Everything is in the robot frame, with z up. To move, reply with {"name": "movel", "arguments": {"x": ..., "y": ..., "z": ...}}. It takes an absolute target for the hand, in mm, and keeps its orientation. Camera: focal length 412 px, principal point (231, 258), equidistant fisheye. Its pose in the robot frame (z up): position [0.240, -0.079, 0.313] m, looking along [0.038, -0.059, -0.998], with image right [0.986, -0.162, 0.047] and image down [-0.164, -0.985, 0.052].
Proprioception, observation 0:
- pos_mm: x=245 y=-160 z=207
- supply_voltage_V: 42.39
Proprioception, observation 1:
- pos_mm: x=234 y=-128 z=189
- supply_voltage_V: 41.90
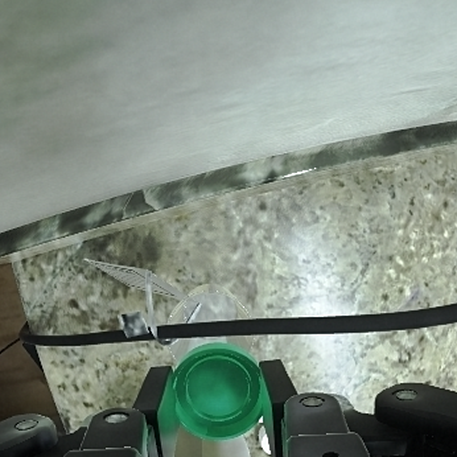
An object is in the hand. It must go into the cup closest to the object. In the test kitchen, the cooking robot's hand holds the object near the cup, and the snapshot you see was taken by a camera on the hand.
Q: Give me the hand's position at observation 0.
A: x=245 y=-160 z=207
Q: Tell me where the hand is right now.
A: x=234 y=-128 z=189
